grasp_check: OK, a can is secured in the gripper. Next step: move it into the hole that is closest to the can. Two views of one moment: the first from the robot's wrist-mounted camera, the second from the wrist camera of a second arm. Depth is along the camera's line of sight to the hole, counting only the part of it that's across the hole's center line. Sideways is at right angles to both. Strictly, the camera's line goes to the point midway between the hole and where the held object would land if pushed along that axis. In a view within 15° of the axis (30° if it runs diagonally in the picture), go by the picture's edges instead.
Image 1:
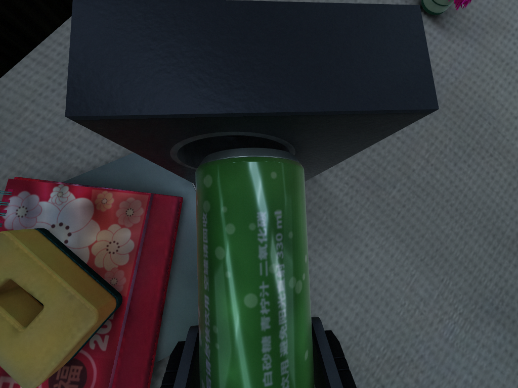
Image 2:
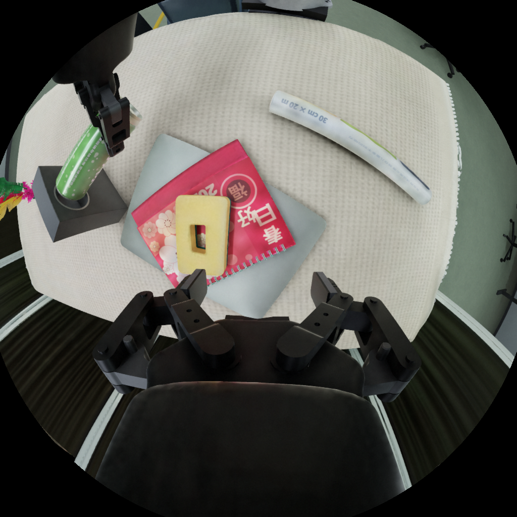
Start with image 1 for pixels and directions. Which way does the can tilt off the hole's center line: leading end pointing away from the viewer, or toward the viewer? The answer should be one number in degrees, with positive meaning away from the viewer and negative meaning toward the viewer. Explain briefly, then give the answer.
Leading end at (250, 161)
50 mm back along its center line: (253, 254)
If it were straight, that would be at (255, 256)
The difference has a component of 1.6 px away from the viewer
At about 0.5 px/mm, that's 1.6 / 0.5 = 3.2 mm
Its tail end leans asin(3.2 / 50) = 4° that way, so its leading end points toward the viewer
=> -4
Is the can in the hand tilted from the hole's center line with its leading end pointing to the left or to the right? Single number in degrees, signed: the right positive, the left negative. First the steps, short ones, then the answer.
Leading end at (250, 161)
50 mm back along its center line: (253, 254)
If it were straight, that would be at (255, 256)
The difference has a component of 1.7 px to the left
At about 1.92 px/mm, that's 1.7 / 1.92 = 0.9 mm
Its tail end leans asin(0.9 / 50) = 1° that way, so its leading end points to the right
=> 1
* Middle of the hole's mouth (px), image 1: (236, 159)
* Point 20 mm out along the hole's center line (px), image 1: (237, 194)
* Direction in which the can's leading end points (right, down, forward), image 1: [-0.04, -1.00, 0.04]
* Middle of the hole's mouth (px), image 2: (72, 194)
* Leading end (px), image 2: (69, 189)
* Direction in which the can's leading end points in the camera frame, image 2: [-0.80, 0.58, 0.16]
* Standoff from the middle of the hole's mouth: 2.3 mm
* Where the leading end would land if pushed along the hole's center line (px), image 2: (68, 190)
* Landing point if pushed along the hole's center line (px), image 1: (249, 157)
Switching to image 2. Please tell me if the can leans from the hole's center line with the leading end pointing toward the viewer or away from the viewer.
Toward
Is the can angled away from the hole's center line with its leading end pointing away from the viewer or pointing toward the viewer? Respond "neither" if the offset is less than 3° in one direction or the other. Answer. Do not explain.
neither
